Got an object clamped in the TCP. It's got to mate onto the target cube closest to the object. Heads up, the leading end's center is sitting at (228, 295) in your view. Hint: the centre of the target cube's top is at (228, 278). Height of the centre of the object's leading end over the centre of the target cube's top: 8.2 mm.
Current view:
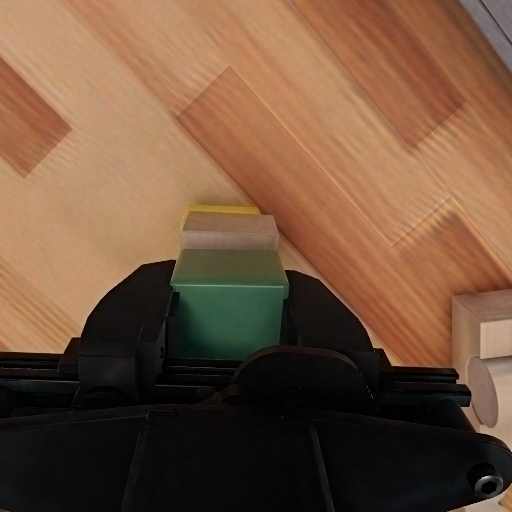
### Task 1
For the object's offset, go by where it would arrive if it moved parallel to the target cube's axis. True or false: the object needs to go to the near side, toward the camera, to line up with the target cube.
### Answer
True
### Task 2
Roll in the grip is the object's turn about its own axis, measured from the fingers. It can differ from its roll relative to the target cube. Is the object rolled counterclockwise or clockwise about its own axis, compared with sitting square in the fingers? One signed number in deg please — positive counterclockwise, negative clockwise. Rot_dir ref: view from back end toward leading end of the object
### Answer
2
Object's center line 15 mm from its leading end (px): (228, 315)
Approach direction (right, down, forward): [-0.04, -0.29, 0.96]
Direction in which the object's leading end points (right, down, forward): [-0.05, -0.30, 0.95]
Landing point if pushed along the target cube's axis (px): (229, 286)
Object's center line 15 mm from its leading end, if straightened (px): (228, 315)
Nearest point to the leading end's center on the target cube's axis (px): (228, 287)
